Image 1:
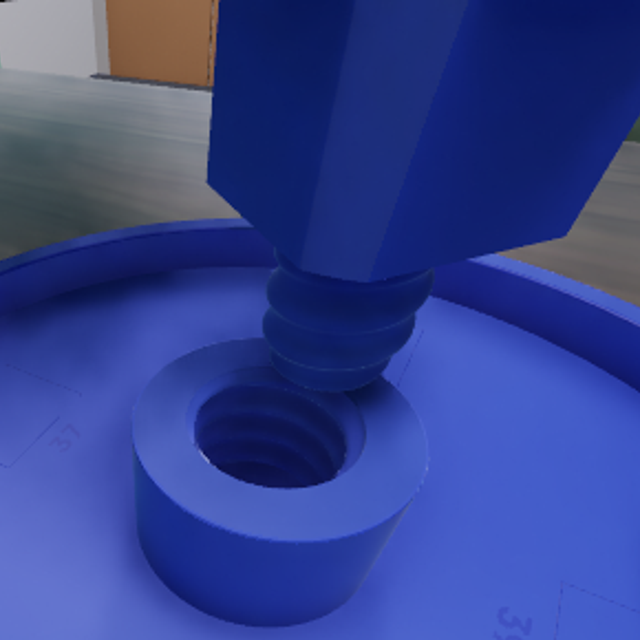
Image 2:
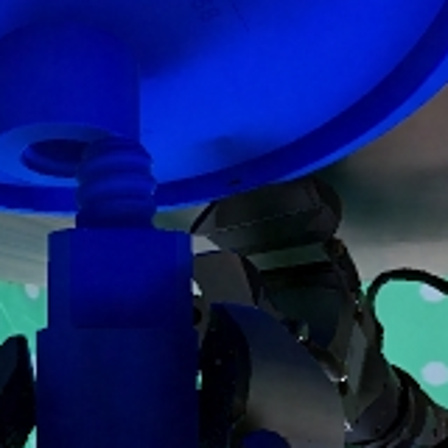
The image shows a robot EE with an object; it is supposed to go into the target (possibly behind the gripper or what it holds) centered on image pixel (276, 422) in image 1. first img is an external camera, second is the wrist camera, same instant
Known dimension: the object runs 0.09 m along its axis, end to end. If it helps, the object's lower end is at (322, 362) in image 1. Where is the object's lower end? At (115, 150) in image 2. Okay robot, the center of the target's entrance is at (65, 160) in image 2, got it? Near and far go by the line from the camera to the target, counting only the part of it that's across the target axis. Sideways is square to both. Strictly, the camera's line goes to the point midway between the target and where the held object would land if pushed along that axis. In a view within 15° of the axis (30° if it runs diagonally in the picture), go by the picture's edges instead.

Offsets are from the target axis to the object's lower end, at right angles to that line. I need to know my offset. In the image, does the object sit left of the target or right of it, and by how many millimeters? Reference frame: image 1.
Right of it, 4.6 mm
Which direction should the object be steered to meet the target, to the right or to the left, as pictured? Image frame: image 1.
It should be steered to the left.
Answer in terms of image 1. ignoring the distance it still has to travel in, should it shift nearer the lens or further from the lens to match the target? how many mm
nearer the lens, 15.8 mm
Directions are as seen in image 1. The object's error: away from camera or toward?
Away from the camera.
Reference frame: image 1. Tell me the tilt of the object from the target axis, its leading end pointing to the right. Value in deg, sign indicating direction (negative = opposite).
-1
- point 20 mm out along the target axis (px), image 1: (303, 303)
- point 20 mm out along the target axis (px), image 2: (65, 228)
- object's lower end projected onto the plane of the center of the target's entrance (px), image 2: (115, 147)
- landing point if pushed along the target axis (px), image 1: (321, 365)
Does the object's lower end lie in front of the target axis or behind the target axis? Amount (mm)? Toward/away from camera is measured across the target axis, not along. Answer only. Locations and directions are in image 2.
8.9 mm in front
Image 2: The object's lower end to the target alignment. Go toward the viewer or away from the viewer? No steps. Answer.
away
